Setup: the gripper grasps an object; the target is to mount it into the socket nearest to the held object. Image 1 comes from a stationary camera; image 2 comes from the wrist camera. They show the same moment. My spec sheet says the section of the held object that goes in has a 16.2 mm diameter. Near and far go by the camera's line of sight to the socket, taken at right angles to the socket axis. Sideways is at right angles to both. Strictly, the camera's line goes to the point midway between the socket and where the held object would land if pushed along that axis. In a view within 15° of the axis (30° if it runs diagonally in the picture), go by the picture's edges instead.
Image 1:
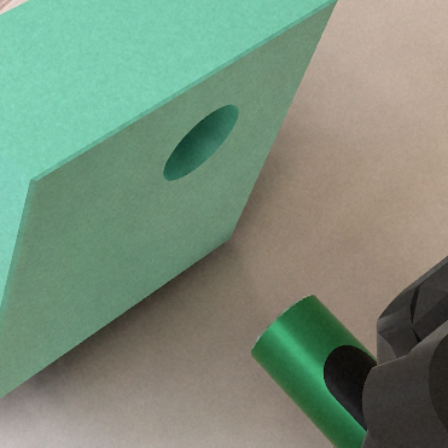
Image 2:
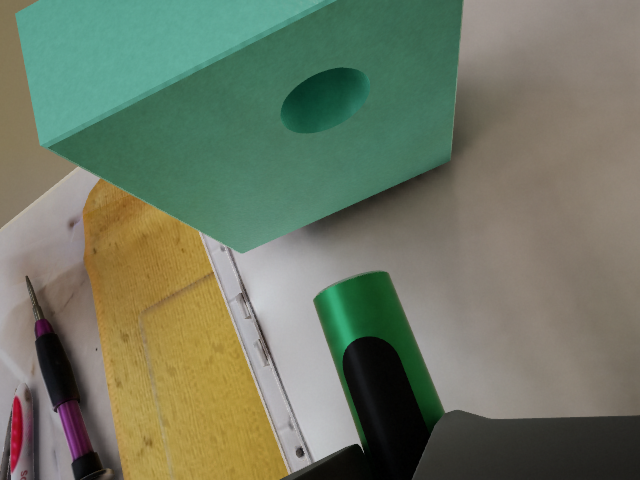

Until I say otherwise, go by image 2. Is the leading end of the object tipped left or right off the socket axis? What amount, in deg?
Right, 1 deg
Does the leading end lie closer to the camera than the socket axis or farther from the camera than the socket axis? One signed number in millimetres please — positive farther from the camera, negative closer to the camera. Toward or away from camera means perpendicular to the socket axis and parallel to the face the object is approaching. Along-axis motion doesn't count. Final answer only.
+8.9
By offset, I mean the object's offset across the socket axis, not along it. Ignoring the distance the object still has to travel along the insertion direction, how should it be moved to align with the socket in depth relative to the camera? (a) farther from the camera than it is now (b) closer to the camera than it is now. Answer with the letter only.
b
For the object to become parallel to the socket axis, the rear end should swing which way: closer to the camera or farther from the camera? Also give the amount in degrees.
Farther, 1 deg
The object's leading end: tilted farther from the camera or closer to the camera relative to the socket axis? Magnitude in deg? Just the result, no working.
Farther, 1 deg
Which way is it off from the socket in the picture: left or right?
Left
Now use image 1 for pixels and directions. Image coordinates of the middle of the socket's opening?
(201, 143)
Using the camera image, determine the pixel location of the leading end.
(280, 323)
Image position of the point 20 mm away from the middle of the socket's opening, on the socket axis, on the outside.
(275, 215)
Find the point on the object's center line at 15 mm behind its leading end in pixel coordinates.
(339, 385)
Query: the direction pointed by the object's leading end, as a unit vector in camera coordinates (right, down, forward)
[-0.63, -0.66, 0.40]
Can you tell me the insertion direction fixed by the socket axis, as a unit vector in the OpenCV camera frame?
[-0.65, -0.66, 0.38]
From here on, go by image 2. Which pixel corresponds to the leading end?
(349, 284)
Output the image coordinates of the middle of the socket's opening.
(325, 103)
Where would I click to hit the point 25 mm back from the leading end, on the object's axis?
(397, 412)
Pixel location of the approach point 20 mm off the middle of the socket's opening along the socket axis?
(363, 187)
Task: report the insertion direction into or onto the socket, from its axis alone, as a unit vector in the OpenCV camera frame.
[-0.35, -0.88, 0.32]
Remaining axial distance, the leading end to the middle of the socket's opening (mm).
34.4 mm
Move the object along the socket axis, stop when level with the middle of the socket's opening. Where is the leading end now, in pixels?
(292, 142)
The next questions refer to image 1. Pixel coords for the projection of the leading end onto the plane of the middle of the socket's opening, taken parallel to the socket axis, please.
(153, 193)
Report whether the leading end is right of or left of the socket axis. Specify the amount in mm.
Left, 13.1 mm
